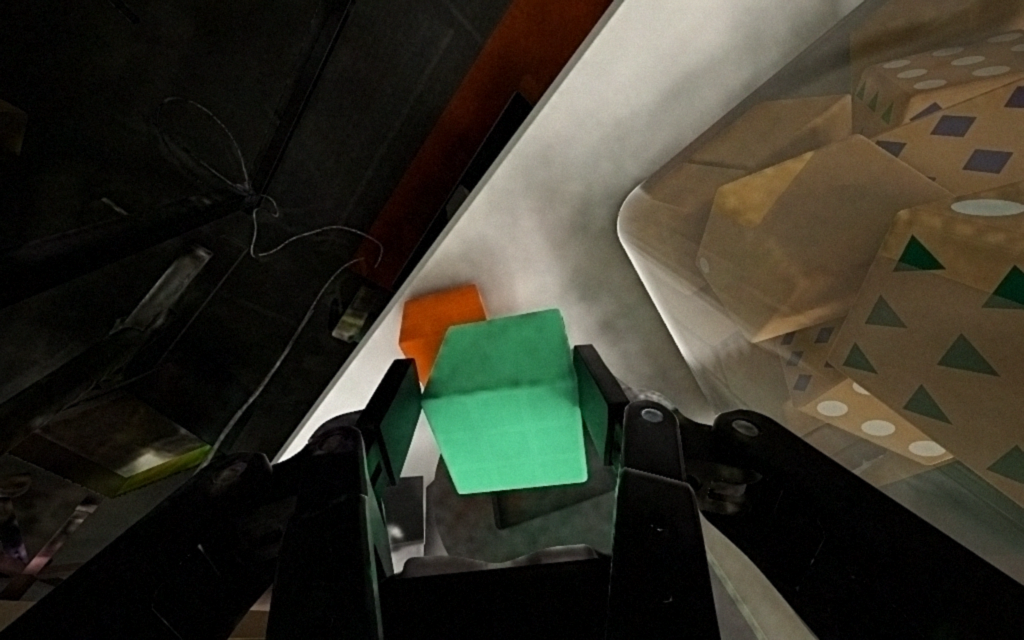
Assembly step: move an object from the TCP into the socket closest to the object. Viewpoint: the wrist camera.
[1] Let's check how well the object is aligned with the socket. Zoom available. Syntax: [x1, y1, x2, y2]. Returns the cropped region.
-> [270, 220, 630, 580]
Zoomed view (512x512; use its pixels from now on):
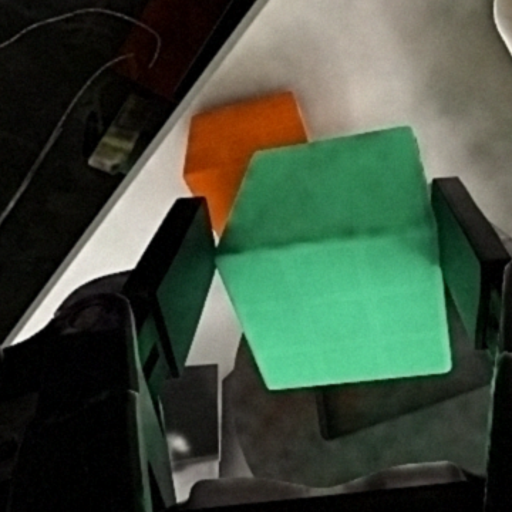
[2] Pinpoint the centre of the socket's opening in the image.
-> [388, 332]
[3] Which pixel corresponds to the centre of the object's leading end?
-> [357, 312]
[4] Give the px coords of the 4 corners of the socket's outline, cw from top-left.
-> [301, 297], [438, 249], [503, 379], [320, 444]
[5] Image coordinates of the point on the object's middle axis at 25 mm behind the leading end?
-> [342, 263]
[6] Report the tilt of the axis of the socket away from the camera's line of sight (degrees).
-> 32°
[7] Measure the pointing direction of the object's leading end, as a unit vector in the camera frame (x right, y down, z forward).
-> [0.21, 0.85, 0.48]
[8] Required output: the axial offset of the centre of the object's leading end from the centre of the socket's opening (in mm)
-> 17.7 mm
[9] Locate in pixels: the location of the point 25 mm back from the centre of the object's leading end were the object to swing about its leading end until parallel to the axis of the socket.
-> [338, 269]
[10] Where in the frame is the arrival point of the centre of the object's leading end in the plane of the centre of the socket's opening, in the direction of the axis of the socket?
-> [368, 338]
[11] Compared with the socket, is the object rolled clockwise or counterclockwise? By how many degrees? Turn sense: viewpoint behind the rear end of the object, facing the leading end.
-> clockwise, 12°
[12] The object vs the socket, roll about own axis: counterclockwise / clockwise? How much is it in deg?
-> clockwise, 12°
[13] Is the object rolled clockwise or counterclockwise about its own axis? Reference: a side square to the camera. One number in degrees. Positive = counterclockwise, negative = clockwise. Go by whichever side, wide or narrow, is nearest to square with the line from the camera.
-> -14
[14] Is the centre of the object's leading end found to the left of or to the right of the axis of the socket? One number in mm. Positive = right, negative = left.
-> -7.8
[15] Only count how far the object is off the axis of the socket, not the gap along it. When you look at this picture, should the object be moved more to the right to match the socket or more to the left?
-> right
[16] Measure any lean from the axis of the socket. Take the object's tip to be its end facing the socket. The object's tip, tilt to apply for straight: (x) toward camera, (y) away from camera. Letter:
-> y
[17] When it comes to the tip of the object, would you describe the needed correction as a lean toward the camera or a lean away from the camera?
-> Away
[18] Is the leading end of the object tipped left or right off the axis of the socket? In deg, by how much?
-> left, 5°
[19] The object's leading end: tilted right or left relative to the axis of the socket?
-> left
